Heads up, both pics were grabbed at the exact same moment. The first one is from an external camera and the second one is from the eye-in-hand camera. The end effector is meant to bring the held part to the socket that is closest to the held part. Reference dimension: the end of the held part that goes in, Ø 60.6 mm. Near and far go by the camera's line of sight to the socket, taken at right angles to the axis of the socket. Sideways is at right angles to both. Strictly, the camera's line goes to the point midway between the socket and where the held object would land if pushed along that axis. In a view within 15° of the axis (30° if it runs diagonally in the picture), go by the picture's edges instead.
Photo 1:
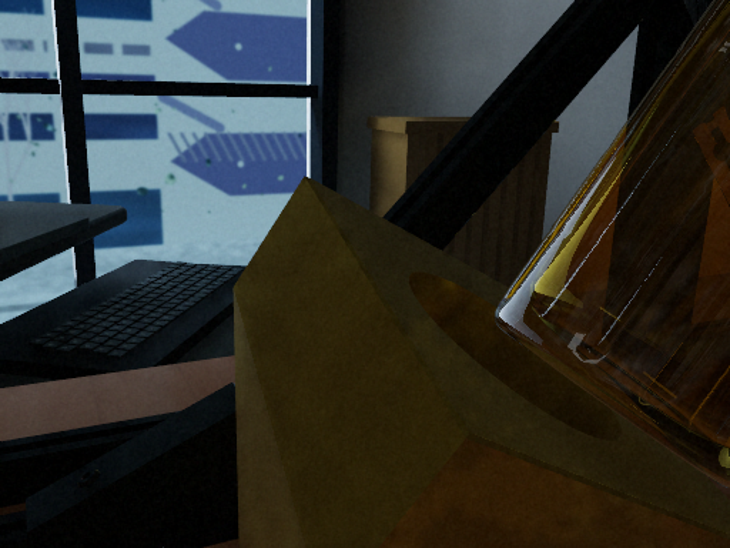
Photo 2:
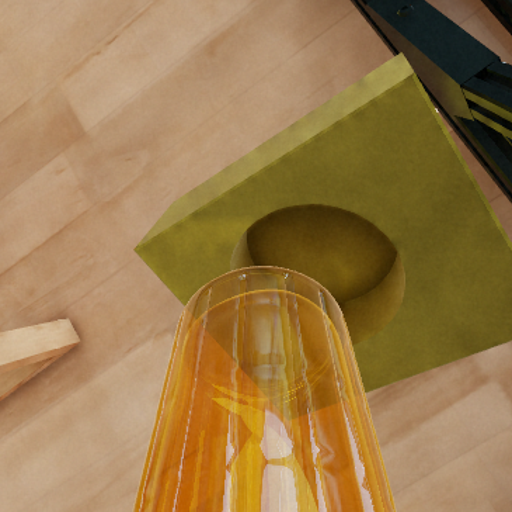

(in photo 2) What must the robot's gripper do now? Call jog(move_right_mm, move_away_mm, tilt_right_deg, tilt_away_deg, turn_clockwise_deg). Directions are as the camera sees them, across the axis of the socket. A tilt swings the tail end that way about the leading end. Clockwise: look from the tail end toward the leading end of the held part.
jog(15.0, -21.6, -11, 3, 0)
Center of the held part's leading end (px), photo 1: (604, 402)
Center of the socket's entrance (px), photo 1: (514, 349)
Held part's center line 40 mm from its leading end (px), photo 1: (717, 247)
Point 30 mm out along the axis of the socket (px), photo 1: (592, 249)
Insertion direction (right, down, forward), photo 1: [-0.55, 0.79, 0.26]
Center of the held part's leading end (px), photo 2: (262, 331)
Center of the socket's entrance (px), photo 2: (315, 282)
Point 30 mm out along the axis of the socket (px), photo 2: (306, 343)
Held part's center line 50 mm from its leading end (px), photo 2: (264, 461)
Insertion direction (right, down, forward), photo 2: [0.14, -0.45, 0.88]
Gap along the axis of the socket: 0.63 cm
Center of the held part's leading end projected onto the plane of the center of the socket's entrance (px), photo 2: (265, 320)
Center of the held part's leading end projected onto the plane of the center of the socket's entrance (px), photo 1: (585, 424)
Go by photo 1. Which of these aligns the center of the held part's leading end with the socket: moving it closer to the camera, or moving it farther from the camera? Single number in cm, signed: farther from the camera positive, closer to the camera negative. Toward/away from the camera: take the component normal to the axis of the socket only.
1.38
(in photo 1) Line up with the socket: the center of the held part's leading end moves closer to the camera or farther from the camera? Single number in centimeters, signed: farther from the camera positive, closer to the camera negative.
1.38
